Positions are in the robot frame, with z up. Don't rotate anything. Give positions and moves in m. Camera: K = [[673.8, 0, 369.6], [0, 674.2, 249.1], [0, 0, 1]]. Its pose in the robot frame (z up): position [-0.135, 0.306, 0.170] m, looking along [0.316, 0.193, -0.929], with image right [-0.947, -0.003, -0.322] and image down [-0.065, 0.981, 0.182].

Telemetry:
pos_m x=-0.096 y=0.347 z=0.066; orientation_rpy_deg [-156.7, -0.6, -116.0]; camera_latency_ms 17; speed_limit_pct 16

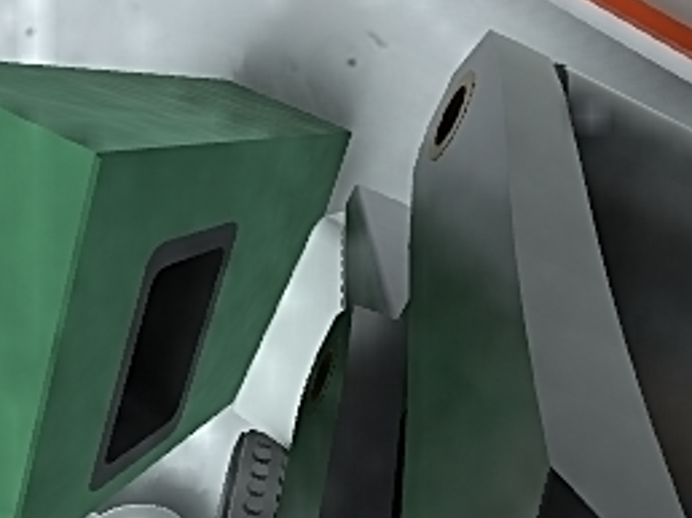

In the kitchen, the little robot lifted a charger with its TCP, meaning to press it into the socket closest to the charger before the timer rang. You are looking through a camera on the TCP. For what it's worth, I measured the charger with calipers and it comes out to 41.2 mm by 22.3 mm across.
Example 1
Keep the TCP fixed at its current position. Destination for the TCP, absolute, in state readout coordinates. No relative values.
x=-0.096 y=0.347 z=0.066
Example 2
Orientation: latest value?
[-156.7, -0.6, -116.0]
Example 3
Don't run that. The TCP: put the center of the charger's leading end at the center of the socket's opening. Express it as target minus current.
x=0.025 y=0.010 z=0.006
